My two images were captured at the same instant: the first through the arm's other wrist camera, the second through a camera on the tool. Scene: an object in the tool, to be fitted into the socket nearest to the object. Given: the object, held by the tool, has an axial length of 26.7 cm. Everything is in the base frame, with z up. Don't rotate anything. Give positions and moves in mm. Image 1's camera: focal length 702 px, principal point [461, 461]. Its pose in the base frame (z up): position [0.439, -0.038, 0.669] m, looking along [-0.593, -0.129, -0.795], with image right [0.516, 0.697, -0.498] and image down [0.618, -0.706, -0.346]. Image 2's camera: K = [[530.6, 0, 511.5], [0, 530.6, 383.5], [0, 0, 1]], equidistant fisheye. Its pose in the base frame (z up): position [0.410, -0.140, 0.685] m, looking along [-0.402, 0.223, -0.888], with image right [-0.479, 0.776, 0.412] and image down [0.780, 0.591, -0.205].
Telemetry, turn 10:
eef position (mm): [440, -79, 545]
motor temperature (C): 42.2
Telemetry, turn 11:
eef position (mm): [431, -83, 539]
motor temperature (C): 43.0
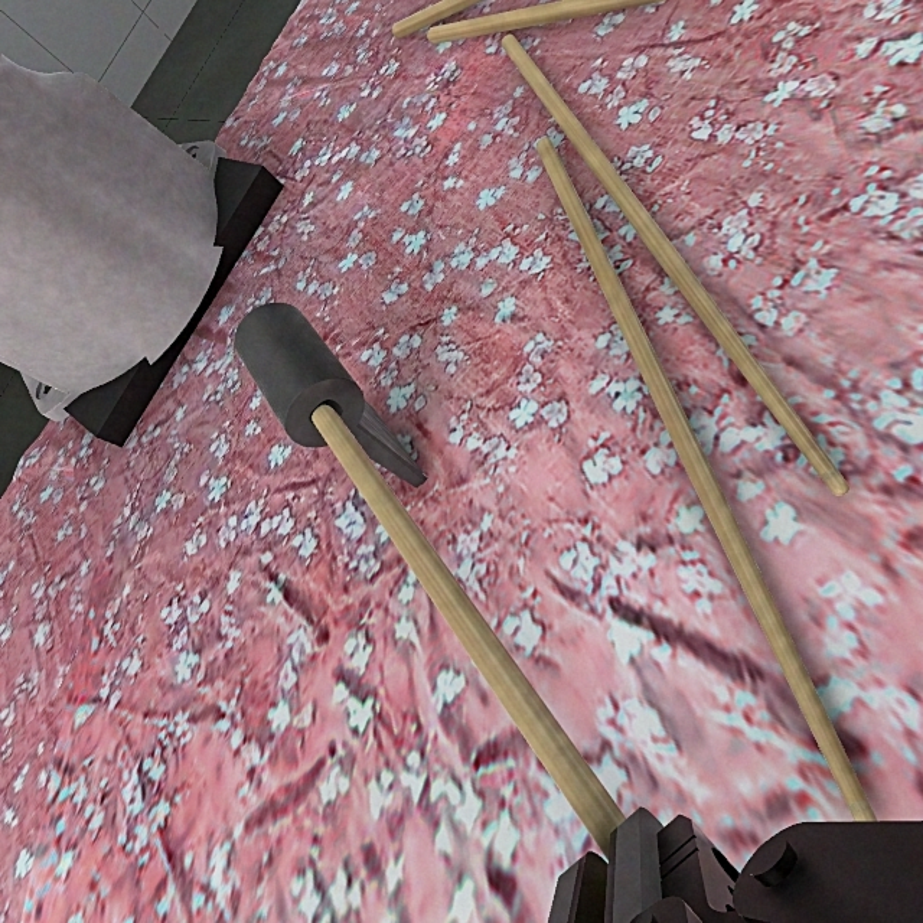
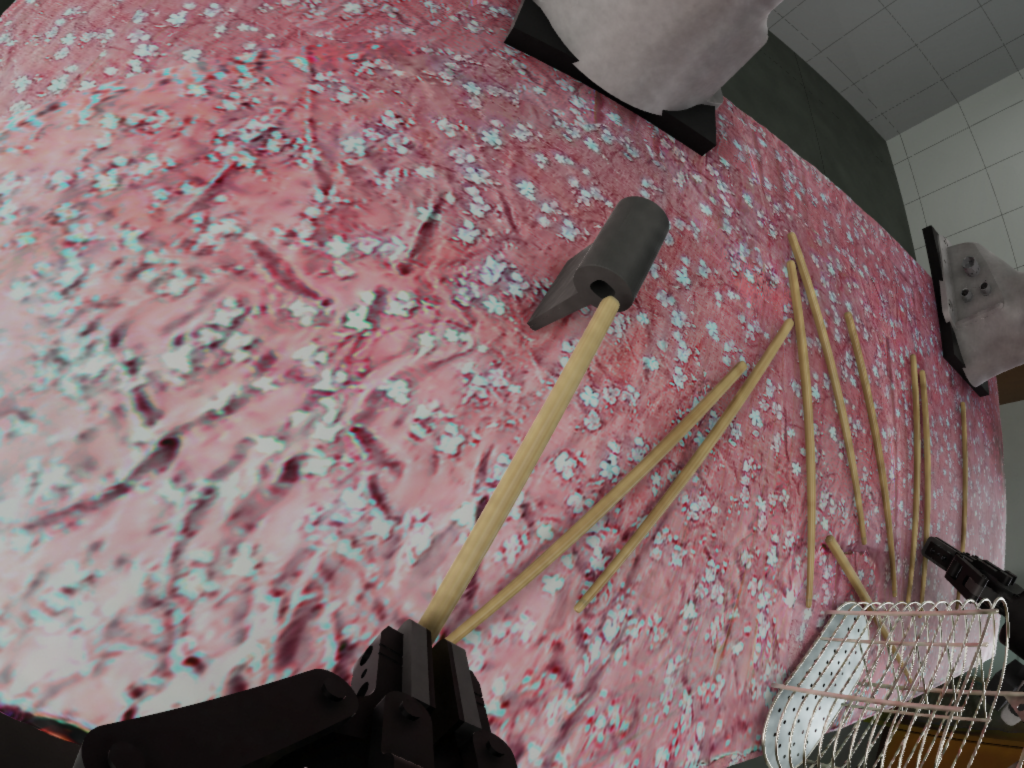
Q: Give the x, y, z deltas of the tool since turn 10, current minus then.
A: [-9, -4, -6]
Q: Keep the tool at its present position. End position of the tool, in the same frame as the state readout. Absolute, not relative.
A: [431, -83, 539]
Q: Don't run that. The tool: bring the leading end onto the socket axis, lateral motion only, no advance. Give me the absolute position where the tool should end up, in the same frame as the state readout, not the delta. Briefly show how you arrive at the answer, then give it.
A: Now at [431, -83, 539]
Move by [0, -2, -10]
x: 431 + 0 = 431
y: -83 - 2 = -85
z: 539 - 10 = 529
Answer: [431, -85, 529]
